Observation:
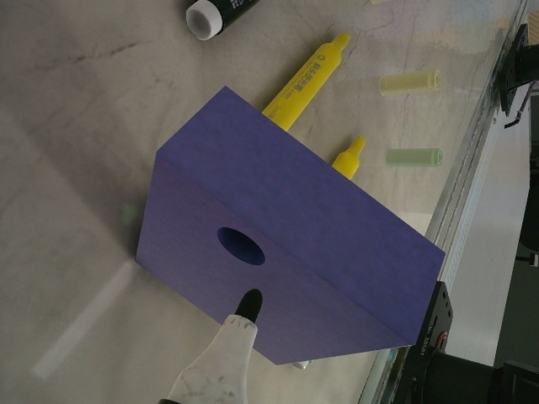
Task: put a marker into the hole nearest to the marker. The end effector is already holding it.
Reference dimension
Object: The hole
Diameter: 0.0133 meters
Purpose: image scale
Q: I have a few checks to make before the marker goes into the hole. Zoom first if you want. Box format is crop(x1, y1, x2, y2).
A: crop(170, 150, 400, 380)
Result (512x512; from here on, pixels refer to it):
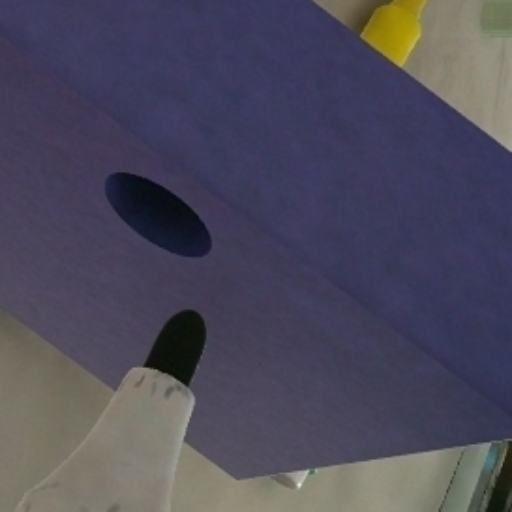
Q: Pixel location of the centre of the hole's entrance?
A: (156, 216)
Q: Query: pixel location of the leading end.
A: (194, 311)
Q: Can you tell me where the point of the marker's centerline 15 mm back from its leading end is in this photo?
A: (127, 463)
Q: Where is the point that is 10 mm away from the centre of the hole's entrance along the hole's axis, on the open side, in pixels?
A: (103, 292)
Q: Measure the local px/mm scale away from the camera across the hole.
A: 4.0
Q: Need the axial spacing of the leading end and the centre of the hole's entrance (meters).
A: 0.0081 m
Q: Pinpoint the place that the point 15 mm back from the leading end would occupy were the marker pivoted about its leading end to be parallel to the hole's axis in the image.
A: (105, 453)
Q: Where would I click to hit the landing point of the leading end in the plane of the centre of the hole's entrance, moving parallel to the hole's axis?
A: (236, 246)
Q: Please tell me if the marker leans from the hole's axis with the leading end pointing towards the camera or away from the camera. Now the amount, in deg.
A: Away, 4°
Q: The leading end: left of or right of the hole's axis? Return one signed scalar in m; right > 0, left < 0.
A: 0.0084
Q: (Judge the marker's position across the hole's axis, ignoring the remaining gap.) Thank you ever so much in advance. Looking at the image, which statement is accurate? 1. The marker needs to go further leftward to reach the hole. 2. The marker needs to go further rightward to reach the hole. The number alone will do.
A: 1
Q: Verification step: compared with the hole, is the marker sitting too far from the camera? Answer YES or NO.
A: NO
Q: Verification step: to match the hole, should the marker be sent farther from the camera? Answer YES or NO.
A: YES
